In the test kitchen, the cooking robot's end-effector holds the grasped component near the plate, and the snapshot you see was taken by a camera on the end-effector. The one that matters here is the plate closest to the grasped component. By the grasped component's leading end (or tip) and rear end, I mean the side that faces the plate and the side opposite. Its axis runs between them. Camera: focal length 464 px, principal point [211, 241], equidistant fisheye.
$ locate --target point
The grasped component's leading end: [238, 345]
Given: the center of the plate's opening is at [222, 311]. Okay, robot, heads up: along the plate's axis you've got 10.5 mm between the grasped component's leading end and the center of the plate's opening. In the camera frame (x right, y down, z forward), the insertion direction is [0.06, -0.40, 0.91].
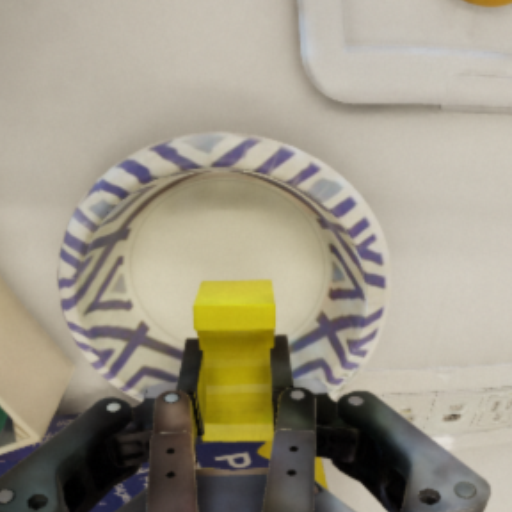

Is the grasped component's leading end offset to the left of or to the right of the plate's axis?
right
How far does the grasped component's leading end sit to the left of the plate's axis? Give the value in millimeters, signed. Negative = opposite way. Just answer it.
-7.7
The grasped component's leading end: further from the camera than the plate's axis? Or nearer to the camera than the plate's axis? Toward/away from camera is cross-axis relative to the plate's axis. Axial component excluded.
further
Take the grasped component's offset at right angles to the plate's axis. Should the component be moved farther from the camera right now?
No
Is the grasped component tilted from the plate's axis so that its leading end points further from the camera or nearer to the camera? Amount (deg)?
further, 10 deg
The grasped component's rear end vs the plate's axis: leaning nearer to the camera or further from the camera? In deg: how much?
nearer, 10 deg
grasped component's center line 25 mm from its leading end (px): [236, 374]
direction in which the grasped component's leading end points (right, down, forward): [0.08, -0.23, 0.97]
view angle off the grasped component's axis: 26 deg
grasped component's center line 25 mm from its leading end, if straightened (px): [237, 383]
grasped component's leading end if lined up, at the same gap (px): [221, 325]
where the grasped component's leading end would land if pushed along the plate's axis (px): [238, 331]
